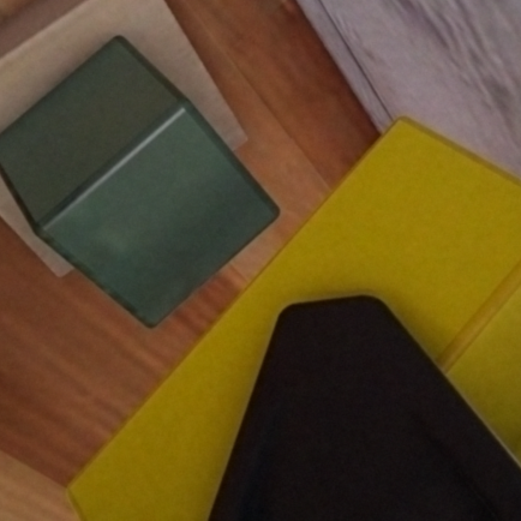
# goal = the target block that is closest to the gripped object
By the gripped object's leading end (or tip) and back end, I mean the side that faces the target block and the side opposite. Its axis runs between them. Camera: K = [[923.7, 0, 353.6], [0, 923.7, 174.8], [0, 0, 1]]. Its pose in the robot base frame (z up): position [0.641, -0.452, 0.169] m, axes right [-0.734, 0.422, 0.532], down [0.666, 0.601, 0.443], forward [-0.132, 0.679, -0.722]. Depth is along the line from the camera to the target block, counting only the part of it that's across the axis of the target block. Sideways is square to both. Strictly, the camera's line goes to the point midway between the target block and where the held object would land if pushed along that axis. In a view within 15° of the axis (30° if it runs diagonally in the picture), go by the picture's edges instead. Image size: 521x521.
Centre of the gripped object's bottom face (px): (298, 344)
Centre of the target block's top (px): (169, 223)
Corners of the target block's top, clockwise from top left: (29, 233), (189, 95), (287, 214), (152, 337)
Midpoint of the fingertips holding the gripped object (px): (395, 359)
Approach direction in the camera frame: [-0.53, -0.44, 0.72]
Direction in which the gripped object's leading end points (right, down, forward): [-0.58, -0.38, 0.72]
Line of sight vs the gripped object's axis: 47.7 deg
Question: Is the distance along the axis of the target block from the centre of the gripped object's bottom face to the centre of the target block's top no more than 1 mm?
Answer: No
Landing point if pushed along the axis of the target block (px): (197, 225)
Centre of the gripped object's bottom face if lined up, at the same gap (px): (267, 345)
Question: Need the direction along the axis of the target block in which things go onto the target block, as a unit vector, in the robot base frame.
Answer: [0.00, 0.00, -1.00]
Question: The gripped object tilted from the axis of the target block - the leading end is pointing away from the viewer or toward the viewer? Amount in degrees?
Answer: Away, 1.2 deg
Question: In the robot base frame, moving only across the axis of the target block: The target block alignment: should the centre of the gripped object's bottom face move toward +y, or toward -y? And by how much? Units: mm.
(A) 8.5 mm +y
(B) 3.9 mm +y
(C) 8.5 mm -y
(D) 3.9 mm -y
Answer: D
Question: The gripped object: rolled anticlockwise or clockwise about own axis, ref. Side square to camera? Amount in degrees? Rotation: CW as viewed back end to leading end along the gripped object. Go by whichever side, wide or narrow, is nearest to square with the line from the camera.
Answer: Anticlockwise, 3.1 deg
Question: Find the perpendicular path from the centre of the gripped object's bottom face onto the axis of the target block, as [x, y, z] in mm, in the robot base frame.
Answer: [2.8, -3.9, 0.0]
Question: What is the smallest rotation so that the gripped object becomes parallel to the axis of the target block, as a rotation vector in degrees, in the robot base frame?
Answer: [-1, 4, 0]
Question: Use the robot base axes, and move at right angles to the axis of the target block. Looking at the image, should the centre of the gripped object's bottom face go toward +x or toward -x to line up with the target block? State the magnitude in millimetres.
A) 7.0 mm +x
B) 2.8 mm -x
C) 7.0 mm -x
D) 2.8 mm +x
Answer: D
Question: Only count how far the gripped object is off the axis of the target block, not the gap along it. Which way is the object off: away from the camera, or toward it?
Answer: away
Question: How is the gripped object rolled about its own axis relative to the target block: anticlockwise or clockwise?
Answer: Anticlockwise
